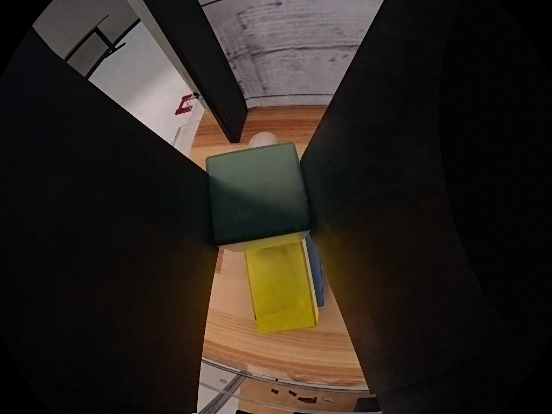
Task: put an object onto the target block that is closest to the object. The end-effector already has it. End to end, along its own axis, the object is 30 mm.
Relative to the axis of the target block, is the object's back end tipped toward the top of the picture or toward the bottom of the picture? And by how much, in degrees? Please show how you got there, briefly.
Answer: Leading end at x=263, y=213
20 mm back along its center line: x=258, y=199
If it were straight, that would be at x=247, y=198
The difference has a component of 1.5 px toward the bottom of the picture
At about 2.83 px/mm, that's 1.5 / 2.83 = 0.5 mm
Its back end leans asin(0.5 / 20) = 1° that way, so its leading end points toward the top of the picture
Final answer: 1° down

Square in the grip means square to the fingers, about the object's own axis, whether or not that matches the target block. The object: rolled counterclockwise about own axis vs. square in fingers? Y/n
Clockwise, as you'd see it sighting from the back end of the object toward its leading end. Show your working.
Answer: Across its leading end, its midline runs from x=229, y=219 to x=297, y=207
Square in the fingers, that would run from x=229, y=218 to x=297, y=208
So it's rolled about 2° counterclockwise
Final answer: yes

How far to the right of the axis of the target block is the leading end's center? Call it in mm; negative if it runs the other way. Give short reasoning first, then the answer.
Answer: Leading end at x=263, y=213, target block at x=276, y=271
Gap along the axis ≈ 14.2 mm
Pushed straight on, it lands at x=270, y=221
Its miss has a component of 5.3 px left
Scale that way ≈ 2.06 px/mm
Offset = 5.3 / 2.06 = 2.6 mm
Final answer: -2.6

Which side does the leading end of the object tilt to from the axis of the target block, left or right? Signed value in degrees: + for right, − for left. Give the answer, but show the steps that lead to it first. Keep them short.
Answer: Leading end at x=263, y=213
20 mm back along its center line: x=258, y=199
If it were straight, that would be at x=247, y=198
The difference has a component of 11.2 px right
At about 2.85 px/mm, that's 11.2 / 2.85 = 3.9 mm
Its back end leans asin(3.9 / 20) = 11° that way, so its leading end points left
Final answer: -11

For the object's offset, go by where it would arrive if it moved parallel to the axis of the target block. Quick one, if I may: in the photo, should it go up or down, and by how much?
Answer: Down, 24.1 mm

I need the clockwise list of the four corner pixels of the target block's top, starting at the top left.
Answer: x=239, y=216, x=294, y=204, x=318, y=327, x=256, y=334

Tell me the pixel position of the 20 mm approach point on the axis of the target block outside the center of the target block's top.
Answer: x=264, y=271

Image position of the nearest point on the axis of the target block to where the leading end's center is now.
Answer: x=268, y=271
